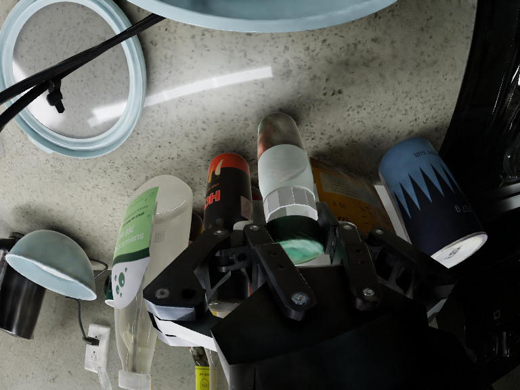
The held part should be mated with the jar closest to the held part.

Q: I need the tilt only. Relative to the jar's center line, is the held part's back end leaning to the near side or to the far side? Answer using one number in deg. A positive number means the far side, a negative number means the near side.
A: 1
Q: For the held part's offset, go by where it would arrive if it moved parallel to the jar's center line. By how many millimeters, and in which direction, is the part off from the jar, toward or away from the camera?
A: 6 mm away from the camera
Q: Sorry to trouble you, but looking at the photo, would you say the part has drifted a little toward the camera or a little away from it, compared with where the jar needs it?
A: away
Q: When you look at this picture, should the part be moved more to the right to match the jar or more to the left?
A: right
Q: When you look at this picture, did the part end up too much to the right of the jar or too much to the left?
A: left
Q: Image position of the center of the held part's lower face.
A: (290, 231)
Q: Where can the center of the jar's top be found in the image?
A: (291, 220)
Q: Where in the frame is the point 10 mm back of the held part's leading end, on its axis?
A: (291, 244)
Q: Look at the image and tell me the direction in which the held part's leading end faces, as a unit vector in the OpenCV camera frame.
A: [-0.03, -0.78, 0.62]
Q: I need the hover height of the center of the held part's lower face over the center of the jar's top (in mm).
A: 5
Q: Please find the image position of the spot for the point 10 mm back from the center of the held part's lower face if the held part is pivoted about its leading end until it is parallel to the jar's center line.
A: (292, 244)
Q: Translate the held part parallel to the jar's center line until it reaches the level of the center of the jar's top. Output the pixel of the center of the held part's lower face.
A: (289, 225)
